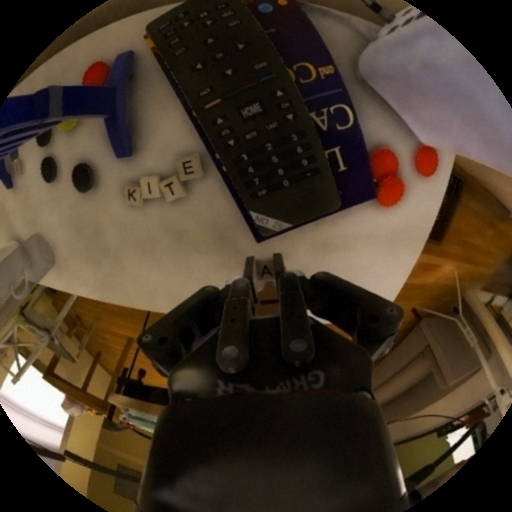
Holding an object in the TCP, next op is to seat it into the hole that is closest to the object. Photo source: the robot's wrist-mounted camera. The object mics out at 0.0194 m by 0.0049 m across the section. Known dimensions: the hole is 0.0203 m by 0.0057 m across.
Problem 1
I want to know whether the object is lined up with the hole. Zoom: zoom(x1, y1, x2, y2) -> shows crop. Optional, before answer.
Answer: zoom(230, 230, 330, 330)
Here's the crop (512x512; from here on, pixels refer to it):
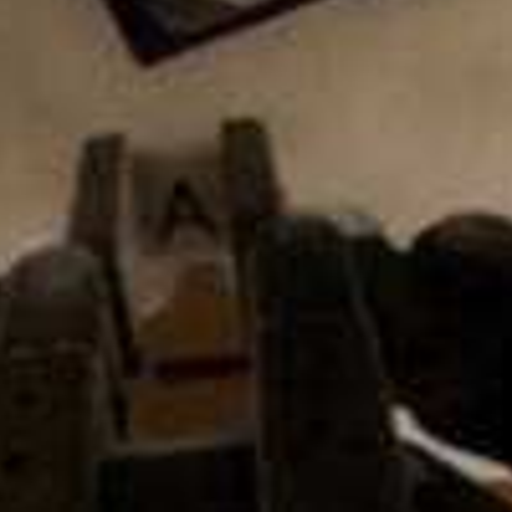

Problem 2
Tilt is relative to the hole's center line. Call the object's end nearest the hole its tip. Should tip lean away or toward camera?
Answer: away

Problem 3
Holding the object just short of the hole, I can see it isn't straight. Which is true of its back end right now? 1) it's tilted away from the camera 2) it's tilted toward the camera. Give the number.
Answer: 1

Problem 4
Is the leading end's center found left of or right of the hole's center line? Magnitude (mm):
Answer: 0 mm

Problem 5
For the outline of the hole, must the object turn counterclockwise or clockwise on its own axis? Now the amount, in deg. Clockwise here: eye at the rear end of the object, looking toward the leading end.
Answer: 1° clockwise

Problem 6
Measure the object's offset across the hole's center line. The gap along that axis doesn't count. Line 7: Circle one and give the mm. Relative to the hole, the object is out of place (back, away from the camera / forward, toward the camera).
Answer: Forward, toward the camera, 4 mm

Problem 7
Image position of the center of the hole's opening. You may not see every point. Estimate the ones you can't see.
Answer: [206, 367]

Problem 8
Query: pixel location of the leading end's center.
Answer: [191, 250]

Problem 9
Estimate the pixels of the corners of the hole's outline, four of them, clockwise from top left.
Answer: [153, 361], [257, 351], [260, 373], [153, 383]

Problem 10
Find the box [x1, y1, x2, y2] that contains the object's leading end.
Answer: [133, 236, 249, 265]

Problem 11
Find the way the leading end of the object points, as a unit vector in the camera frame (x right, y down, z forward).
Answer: [0.15, 0.88, 0.45]

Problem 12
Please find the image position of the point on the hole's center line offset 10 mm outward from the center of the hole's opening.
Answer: [201, 331]

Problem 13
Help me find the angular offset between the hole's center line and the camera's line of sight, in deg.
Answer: 43

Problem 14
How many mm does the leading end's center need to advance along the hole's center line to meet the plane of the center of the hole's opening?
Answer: 34 mm

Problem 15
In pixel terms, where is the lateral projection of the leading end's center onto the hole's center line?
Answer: [188, 234]

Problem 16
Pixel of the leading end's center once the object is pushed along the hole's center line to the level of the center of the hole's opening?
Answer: [209, 384]

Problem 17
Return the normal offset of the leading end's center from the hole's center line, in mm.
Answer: 4
